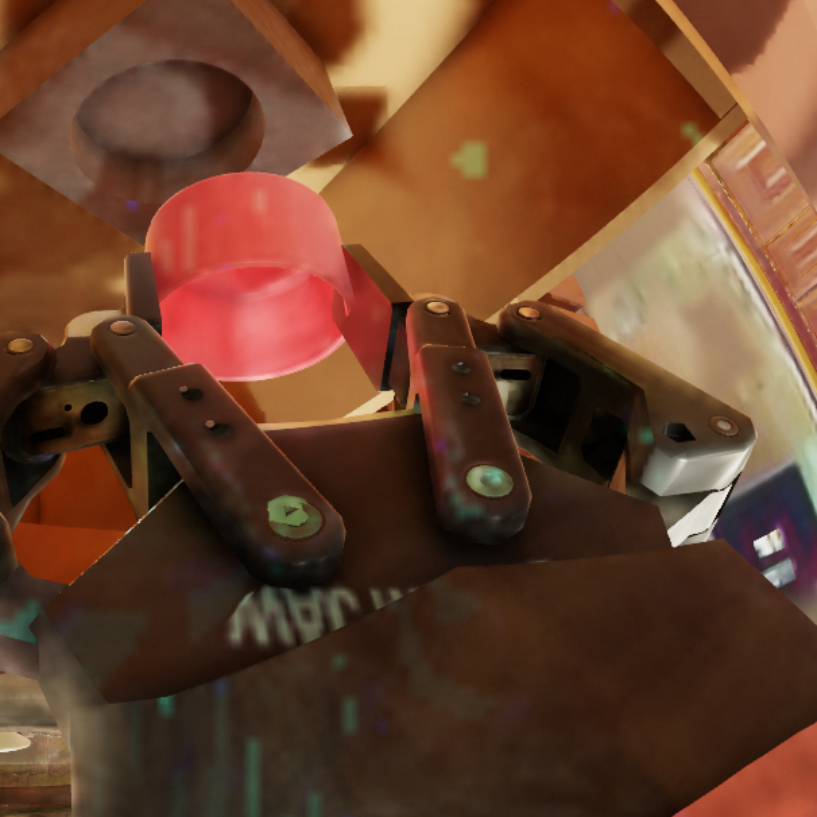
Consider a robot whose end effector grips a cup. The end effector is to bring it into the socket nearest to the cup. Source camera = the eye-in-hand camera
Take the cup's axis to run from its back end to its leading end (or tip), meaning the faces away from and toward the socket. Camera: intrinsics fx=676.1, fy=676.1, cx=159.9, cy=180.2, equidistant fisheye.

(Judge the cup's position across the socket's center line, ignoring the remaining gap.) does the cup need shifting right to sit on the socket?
no
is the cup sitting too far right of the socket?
yes
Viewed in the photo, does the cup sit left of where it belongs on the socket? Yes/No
No
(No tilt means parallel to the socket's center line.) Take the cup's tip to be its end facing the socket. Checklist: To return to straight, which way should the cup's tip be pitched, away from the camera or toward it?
The tip should be pitched 4.2° toward the camera.
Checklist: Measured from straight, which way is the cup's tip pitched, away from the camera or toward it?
The tip is pitched 4.2° away from the camera.
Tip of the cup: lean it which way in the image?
Left
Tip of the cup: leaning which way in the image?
Right
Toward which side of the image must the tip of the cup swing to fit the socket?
Left
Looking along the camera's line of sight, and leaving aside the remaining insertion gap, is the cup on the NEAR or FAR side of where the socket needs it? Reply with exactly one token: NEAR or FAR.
FAR
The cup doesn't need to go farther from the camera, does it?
No, it doesn't.
